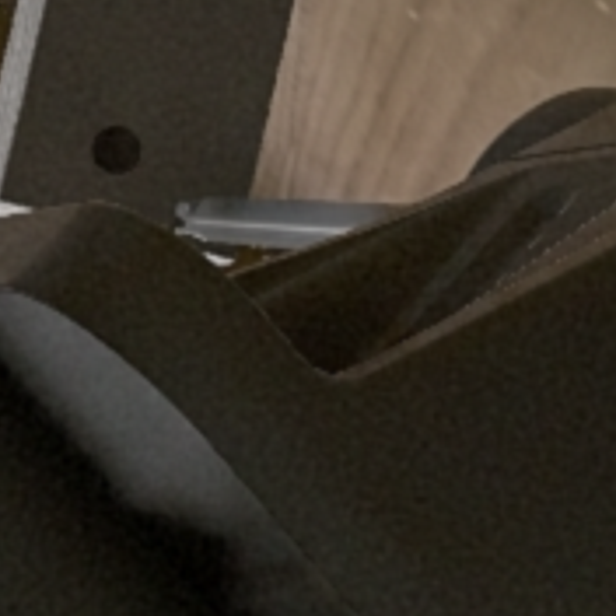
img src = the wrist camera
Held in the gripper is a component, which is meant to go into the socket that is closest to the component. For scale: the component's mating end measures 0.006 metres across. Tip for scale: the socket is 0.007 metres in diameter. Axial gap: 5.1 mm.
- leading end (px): [180, 216]
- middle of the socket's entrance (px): [116, 149]
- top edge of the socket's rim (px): [116, 124]
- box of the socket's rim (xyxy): [91, 124, 141, 174]
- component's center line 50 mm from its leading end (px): [324, 227]
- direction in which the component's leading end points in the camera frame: [-0.38, -0.05, 0.92]
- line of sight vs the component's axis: 19 deg
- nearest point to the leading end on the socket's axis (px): [123, 146]
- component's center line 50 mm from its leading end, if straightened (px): [275, 186]
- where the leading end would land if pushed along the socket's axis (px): [172, 219]

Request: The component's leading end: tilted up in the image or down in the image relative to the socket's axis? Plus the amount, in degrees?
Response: up, 5 deg

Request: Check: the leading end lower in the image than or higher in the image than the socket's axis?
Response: lower

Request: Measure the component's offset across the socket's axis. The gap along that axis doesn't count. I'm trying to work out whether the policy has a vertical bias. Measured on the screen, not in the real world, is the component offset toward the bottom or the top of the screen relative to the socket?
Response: Bottom

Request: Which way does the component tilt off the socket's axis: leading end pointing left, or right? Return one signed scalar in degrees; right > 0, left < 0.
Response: -7

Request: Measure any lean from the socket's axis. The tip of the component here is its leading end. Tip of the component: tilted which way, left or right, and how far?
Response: 7° to the left
